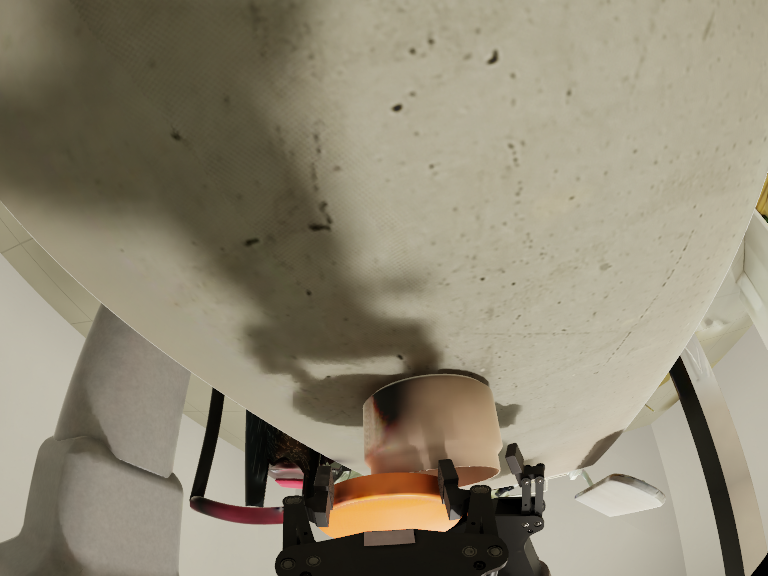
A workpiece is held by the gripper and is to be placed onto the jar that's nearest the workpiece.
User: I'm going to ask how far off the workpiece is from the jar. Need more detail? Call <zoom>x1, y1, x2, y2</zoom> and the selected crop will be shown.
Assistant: <zoom>180, 206, 550, 576</zoom>
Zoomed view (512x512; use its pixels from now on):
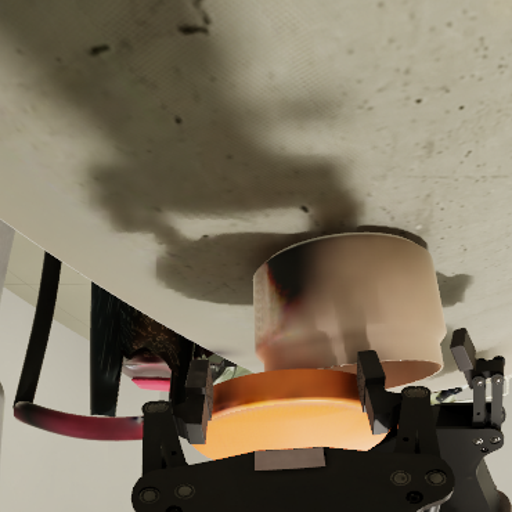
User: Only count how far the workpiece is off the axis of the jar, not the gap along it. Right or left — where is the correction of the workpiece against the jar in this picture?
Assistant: Right
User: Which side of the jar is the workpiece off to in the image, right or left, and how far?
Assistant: Left, 31 mm
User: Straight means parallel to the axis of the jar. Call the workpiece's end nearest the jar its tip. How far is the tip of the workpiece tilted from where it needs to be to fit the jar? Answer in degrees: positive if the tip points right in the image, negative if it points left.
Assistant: -2°
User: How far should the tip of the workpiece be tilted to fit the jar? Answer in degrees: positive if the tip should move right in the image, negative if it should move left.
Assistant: +2°
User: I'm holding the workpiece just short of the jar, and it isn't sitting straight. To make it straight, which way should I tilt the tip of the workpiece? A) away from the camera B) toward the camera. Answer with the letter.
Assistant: B
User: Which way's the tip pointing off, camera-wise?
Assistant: Away from the camera.
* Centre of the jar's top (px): [354, 381]
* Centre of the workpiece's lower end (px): [288, 414]
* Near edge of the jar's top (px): [359, 362]
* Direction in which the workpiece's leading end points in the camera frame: [-0.06, -0.55, 0.83]
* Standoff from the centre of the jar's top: 14 mm
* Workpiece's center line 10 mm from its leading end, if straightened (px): [290, 435]
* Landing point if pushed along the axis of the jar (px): [287, 385]
